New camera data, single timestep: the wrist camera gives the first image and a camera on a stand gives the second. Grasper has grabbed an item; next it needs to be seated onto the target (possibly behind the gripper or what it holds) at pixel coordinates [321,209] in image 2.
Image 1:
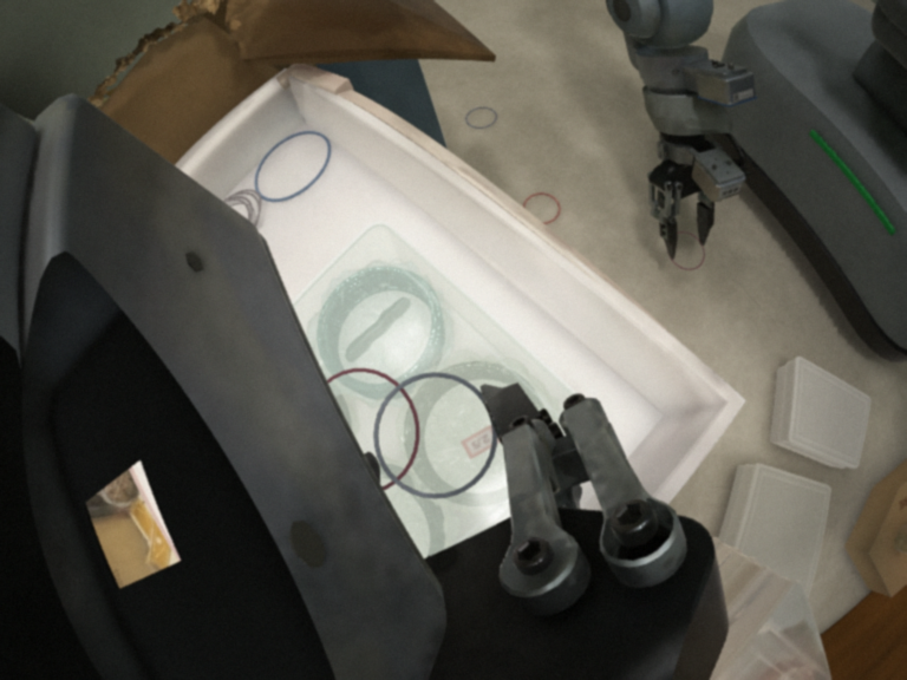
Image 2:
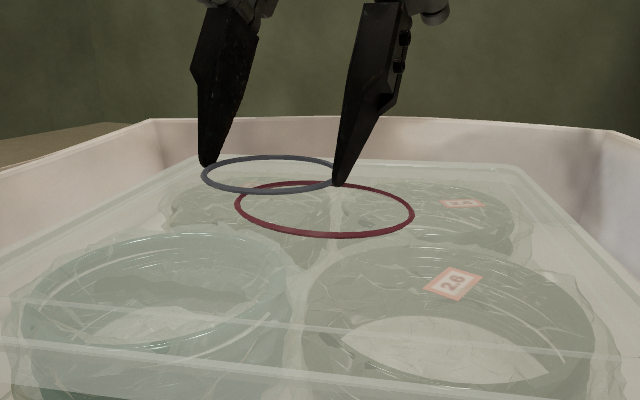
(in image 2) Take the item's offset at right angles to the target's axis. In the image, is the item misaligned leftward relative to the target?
Yes
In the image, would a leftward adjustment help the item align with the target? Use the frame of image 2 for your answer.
No
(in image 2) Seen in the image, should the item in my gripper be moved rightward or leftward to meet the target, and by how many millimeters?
Rightward, 15.7 mm
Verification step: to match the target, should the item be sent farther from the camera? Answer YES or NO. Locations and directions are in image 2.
NO
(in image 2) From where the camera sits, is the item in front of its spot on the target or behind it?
behind
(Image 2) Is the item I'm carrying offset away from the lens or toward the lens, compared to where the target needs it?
It's offset away from the lens.
